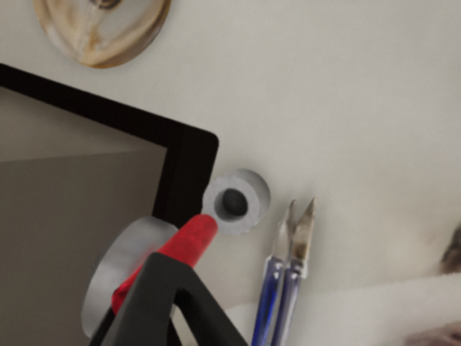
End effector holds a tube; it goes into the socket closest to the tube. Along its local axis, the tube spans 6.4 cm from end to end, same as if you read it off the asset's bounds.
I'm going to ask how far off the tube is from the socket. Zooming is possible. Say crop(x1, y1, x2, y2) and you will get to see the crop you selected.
crop(130, 160, 270, 300)
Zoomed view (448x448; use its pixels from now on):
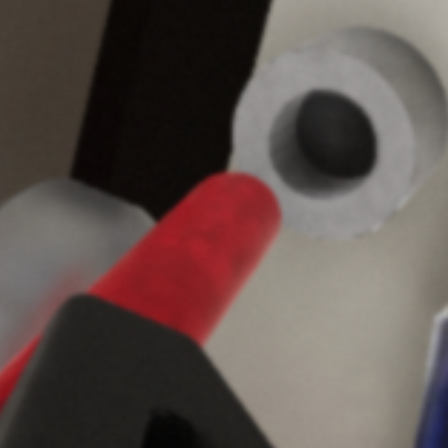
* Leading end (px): (234, 216)
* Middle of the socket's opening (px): (321, 145)
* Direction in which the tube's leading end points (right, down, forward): [0.25, -0.24, 0.94]
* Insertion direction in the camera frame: [0.34, -0.17, 0.93]
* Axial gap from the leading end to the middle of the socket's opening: 31.8 mm
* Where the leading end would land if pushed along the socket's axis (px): (315, 155)
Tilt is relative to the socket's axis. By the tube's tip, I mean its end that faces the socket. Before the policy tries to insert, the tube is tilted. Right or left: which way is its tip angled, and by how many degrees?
Left, 4.9 degrees
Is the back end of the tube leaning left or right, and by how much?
Right, 4.9°
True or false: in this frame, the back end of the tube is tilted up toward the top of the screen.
False
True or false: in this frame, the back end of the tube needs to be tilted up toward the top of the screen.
True
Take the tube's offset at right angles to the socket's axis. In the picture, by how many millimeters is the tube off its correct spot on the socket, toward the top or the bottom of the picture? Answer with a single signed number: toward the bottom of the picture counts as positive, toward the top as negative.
+1.7 mm
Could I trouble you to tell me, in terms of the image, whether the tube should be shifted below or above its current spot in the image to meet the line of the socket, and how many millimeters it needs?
Above, 1.7 mm
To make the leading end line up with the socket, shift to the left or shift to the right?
Right
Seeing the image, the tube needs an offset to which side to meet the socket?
The right
